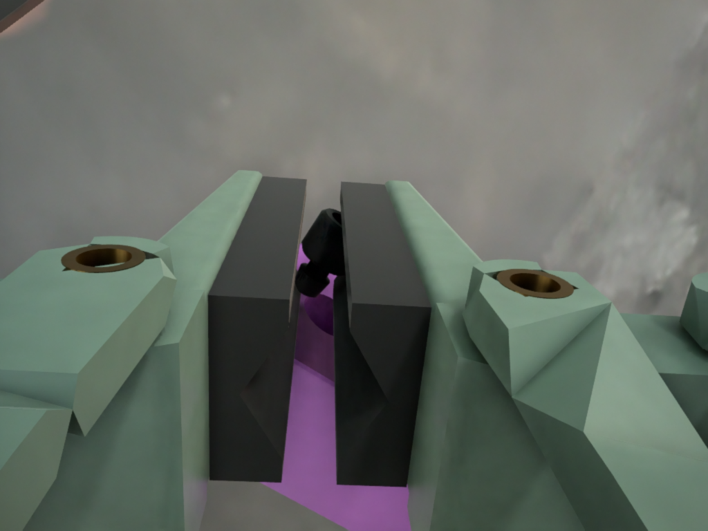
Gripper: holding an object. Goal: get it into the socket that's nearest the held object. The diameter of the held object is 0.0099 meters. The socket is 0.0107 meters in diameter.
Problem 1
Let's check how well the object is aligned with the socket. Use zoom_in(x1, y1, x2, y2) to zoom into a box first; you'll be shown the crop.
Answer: zoom_in(180, 260, 380, 460)
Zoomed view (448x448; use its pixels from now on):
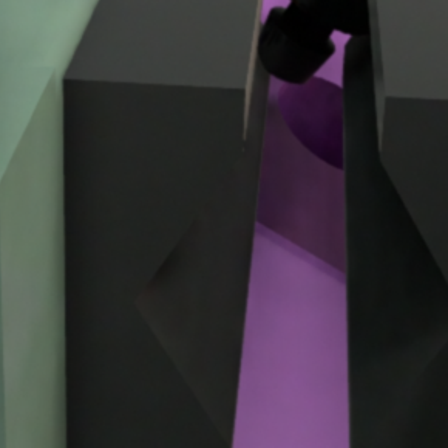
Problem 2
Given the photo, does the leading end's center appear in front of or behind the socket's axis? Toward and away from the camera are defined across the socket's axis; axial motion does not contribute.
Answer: in front
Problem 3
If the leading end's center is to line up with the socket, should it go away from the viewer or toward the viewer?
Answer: away
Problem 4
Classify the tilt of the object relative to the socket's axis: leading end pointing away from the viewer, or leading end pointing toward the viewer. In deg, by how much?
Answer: toward, 9.2°
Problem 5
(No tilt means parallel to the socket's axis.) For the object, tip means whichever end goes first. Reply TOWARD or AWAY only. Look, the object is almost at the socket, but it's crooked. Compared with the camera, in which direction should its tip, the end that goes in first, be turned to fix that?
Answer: AWAY
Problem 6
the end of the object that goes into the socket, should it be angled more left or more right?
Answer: left
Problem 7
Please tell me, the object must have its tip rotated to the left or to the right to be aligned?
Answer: To the left.
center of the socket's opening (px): [334, 123]
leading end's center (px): [278, 67]
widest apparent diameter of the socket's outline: 132 px
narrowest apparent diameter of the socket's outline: 70 px
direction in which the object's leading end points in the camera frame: [-0.54, 0.78, 0.30]
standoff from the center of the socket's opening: 3 mm
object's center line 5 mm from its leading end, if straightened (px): [312, 22]
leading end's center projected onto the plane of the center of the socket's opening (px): [256, 95]
